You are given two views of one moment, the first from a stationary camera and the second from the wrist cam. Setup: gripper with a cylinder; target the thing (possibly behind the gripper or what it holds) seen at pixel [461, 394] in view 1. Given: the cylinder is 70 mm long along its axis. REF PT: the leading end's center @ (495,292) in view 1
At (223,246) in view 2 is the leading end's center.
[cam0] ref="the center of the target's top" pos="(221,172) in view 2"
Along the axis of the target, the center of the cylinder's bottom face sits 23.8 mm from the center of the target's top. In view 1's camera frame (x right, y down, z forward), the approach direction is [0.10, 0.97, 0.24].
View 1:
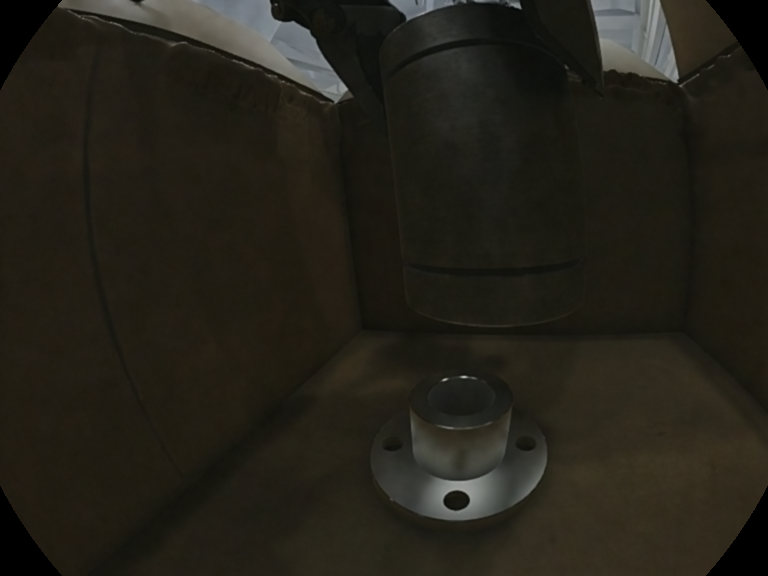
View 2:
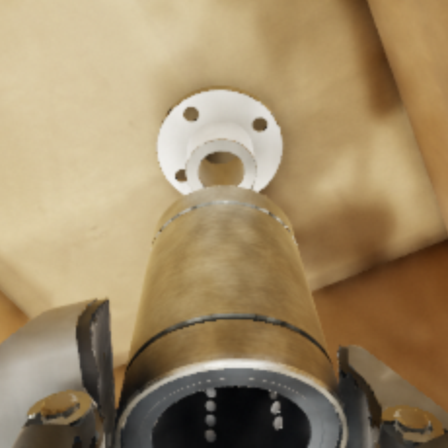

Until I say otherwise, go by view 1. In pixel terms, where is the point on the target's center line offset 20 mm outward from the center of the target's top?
(461,326)
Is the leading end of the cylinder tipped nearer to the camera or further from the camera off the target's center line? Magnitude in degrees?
0°
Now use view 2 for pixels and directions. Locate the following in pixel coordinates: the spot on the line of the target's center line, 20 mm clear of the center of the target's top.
(222,198)
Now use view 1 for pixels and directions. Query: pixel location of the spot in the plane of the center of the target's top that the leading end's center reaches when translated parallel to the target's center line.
(493,366)
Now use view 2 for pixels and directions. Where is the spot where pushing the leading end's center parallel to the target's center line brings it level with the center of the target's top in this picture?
(221,210)
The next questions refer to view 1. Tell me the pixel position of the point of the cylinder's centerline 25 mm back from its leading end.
(491,203)
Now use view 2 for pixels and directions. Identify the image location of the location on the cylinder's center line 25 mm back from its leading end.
(225,295)
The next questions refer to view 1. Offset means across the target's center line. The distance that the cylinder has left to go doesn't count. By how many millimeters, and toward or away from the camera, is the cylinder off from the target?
15.4 mm away from the camera.
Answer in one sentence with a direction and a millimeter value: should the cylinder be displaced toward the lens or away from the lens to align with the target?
It should be displaced 15.4 mm toward the lens.
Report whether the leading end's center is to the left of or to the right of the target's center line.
right
